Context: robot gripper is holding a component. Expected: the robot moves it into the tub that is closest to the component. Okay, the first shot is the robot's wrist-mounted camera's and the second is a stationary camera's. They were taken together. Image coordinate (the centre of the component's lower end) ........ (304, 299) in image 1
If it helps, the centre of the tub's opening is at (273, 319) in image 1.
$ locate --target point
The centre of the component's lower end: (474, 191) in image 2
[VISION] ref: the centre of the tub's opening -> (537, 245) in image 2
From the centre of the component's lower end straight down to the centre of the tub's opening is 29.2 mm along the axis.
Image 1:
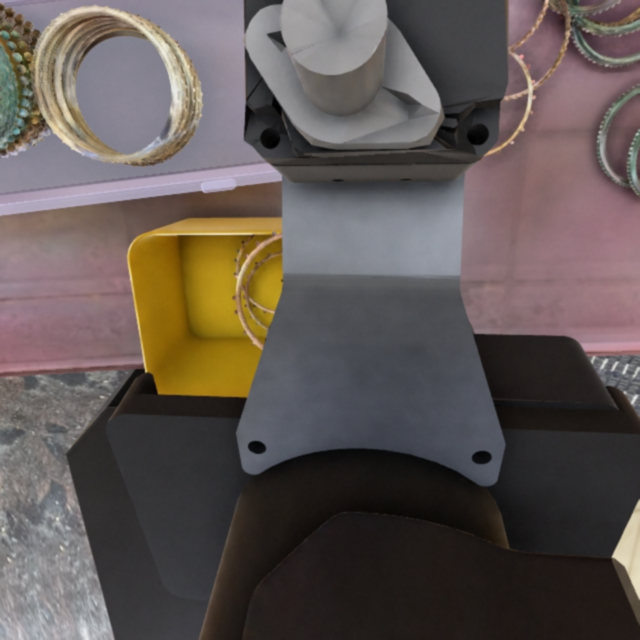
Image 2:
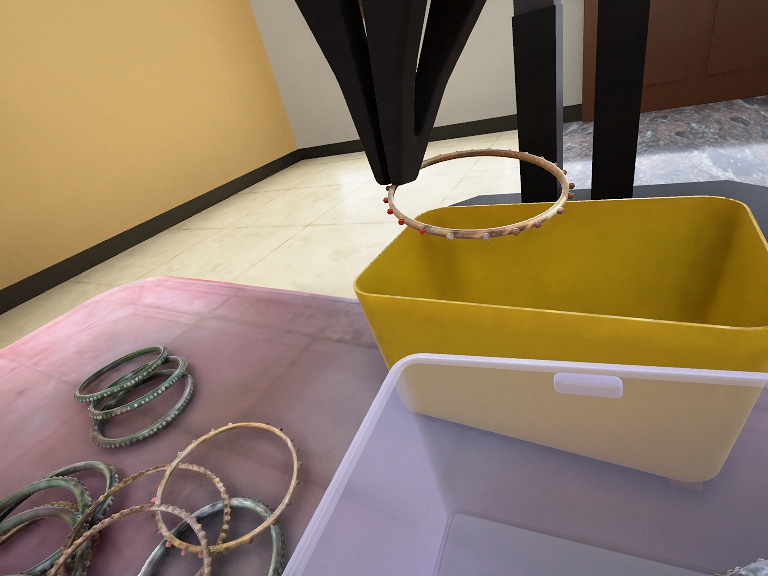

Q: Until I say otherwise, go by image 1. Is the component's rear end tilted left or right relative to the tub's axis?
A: Left
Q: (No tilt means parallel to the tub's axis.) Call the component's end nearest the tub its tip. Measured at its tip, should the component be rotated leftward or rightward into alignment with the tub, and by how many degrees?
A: Leftward, 10°
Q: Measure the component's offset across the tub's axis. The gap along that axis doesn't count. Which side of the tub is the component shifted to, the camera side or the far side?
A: The camera side, 21 mm.
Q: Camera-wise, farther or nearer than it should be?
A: Nearer
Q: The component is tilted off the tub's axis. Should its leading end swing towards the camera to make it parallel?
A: Yes
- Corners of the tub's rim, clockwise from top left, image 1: (127, 235), (411, 231), (401, 393), (151, 397)
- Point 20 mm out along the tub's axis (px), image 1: (270, 335)
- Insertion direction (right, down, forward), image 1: [-0.02, -0.35, 0.94]
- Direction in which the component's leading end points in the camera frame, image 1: [0.13, -0.24, 0.96]
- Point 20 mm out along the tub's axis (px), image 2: (535, 194)
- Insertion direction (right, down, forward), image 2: [0.23, 0.84, 0.49]
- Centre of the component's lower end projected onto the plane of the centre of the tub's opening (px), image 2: (483, 270)
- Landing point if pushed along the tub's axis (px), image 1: (304, 279)
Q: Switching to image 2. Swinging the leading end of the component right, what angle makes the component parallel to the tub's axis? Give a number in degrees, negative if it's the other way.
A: 7
